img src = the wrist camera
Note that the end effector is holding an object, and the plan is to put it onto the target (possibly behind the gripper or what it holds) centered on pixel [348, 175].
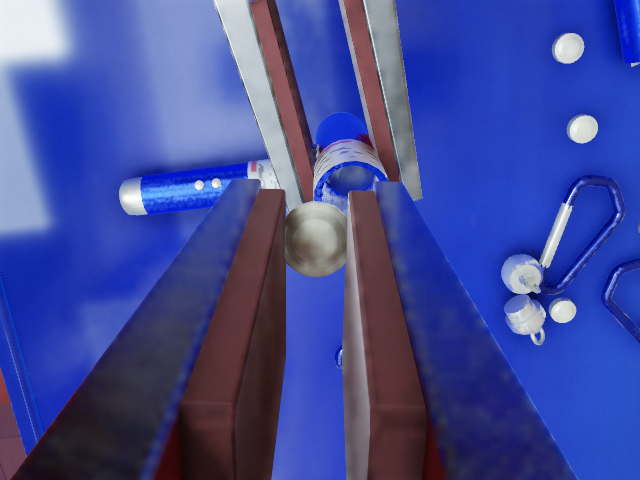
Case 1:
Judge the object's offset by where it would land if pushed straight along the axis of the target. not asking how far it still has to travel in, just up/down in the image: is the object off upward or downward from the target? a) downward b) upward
b
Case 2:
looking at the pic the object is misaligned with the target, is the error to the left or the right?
to the left
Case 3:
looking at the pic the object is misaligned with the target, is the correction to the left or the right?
to the right
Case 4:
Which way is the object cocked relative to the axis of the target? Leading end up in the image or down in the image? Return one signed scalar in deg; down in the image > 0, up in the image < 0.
14
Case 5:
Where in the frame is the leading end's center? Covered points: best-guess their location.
[316, 237]
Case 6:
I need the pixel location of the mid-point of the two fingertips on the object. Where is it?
[315, 277]
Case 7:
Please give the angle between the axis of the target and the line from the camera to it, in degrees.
14°
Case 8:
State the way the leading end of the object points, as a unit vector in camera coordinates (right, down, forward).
[0.02, -0.11, 0.99]
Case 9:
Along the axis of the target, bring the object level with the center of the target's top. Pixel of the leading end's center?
[322, 160]
